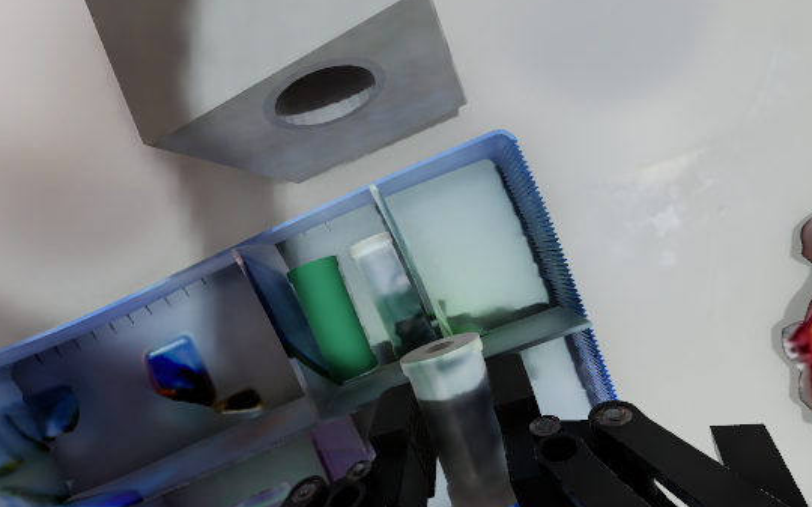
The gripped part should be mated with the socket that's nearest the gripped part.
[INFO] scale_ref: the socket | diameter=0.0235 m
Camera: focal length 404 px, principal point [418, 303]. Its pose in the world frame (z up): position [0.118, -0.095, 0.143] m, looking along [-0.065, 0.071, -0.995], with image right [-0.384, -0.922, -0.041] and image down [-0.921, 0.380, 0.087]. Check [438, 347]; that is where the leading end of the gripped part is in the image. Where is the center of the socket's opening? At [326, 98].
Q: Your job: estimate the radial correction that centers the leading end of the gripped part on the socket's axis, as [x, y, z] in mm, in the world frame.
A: [0.2, 4.5, -3.3]

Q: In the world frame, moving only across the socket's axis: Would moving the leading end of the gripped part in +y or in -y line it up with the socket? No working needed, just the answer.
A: +y

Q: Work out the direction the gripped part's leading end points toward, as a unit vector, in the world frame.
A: [1.00, -0.05, 0.00]

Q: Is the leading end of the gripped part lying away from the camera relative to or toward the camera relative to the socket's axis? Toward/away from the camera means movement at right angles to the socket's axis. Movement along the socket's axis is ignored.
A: Toward

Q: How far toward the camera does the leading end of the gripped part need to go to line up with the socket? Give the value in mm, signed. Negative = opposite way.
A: -4

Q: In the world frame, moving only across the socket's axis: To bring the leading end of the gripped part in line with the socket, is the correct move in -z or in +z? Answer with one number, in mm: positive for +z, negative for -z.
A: -3
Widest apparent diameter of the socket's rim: 106 px
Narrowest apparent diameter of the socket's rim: 52 px
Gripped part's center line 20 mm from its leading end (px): [467, 427]
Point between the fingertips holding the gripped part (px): [460, 406]
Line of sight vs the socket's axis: 65 degrees
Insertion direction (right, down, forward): [-0.35, -0.94, -0.07]
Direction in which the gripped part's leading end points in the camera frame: [-0.34, -0.94, -0.07]
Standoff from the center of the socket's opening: 61 mm
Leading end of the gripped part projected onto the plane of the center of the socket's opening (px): [341, 84]
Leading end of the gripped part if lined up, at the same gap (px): [420, 350]
